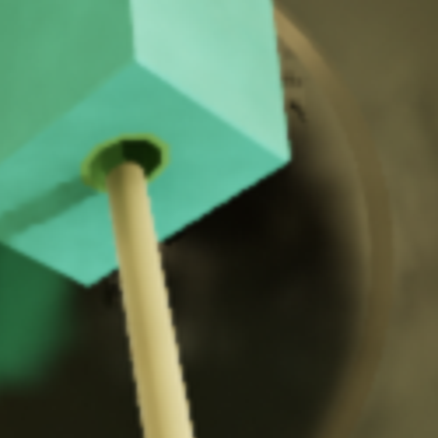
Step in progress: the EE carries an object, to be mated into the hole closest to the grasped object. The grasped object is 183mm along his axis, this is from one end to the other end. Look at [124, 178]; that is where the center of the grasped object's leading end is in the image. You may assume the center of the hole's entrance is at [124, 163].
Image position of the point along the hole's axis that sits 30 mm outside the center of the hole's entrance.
[143, 394]

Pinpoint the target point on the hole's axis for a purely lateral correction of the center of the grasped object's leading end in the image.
[126, 179]

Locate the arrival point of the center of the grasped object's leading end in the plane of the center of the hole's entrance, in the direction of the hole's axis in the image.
[123, 162]

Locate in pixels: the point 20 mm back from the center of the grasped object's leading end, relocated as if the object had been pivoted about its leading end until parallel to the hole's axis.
[137, 330]

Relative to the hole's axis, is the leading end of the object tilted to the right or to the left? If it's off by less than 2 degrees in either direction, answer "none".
left

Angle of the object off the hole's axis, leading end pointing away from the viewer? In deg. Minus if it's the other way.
+10

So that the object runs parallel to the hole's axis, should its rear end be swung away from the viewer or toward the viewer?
away

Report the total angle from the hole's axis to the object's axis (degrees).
10
